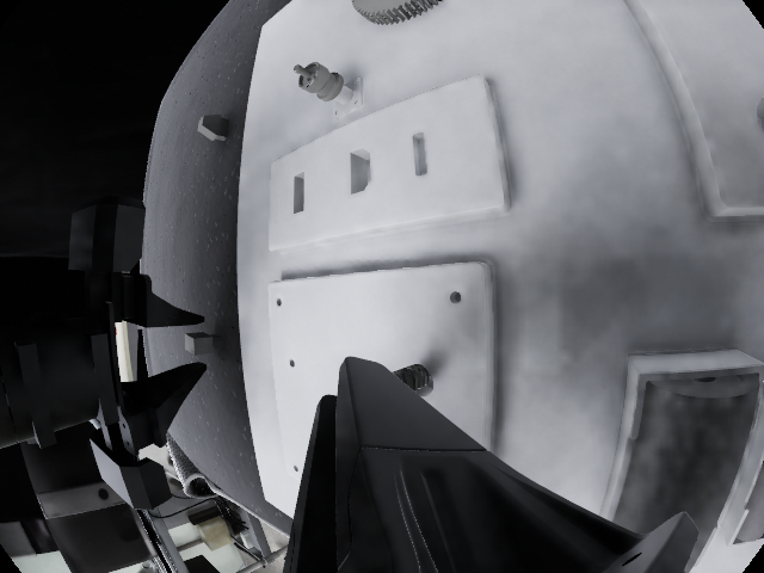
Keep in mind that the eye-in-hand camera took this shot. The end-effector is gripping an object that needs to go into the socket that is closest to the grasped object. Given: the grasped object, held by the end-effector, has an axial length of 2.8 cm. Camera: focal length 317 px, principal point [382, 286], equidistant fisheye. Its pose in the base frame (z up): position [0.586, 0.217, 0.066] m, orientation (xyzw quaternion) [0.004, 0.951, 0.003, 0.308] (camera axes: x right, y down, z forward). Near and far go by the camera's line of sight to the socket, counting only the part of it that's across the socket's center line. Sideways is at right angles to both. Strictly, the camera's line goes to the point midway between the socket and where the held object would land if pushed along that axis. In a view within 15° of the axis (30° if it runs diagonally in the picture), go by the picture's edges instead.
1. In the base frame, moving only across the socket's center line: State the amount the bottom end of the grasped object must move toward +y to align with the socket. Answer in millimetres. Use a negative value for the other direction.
3.9
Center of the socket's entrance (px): [421, 383]
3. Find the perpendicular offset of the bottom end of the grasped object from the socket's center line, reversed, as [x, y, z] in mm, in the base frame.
[0.7, 3.9, 0.0]
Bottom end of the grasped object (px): [418, 375]
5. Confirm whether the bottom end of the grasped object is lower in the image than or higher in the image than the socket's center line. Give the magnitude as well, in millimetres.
Higher, 2.9 mm
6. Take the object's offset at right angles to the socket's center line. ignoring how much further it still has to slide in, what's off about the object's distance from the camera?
it's too close
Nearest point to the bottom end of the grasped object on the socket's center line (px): [416, 386]
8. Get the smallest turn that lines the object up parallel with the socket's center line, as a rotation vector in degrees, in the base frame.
[0, -4, 0]
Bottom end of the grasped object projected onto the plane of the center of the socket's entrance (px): [423, 373]
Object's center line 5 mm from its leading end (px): [410, 379]
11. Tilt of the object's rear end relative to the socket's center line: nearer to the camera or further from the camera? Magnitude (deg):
Further, 3°
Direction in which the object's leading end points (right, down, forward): [0.64, 0.00, 0.77]
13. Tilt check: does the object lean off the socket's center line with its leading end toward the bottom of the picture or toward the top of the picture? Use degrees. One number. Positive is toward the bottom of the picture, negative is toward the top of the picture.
2
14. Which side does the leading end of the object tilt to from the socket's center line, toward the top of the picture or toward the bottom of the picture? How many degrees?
Down, 2°
